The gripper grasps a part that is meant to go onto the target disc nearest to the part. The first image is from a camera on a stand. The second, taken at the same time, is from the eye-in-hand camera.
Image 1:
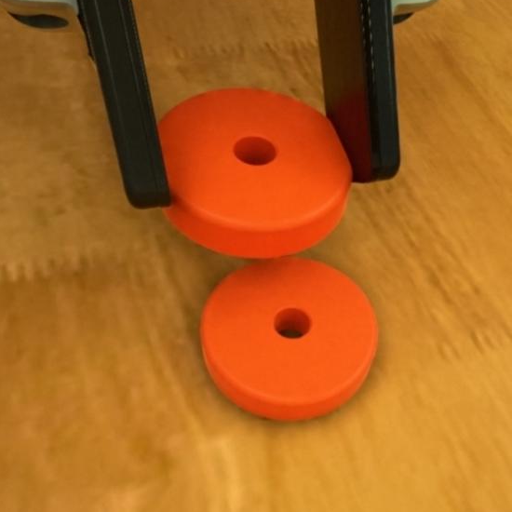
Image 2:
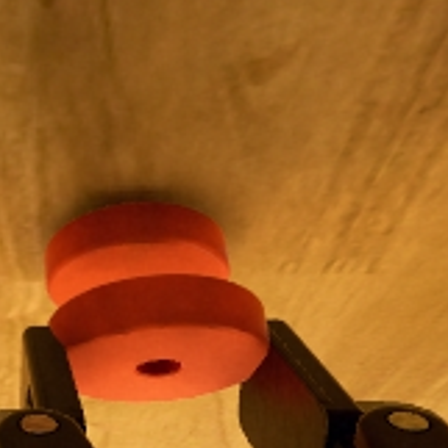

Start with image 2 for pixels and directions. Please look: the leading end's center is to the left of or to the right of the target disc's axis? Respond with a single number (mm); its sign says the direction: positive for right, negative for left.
2.2
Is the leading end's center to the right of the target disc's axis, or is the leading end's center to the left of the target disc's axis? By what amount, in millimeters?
2.2 mm right
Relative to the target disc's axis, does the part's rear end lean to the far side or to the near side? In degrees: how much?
2° to the far side
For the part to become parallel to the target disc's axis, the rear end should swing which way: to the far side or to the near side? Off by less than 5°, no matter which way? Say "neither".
neither
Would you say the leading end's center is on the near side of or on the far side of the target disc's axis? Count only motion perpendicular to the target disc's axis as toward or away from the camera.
near side
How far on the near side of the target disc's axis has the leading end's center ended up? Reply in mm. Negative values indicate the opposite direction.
21.9
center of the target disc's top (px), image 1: (292, 321)
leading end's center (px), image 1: (253, 187)
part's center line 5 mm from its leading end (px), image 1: (254, 168)
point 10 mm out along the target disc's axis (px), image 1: (295, 293)
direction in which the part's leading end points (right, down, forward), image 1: [-0.18, 0.51, 0.84]
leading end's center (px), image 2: (152, 318)
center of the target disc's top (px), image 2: (137, 287)
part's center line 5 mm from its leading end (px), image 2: (155, 344)
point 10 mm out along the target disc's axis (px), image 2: (142, 331)
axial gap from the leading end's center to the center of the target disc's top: 18.1 mm
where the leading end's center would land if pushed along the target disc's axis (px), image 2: (142, 232)
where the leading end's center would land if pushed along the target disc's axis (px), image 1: (253, 247)
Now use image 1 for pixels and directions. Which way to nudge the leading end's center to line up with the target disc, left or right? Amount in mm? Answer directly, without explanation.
9.1 mm right
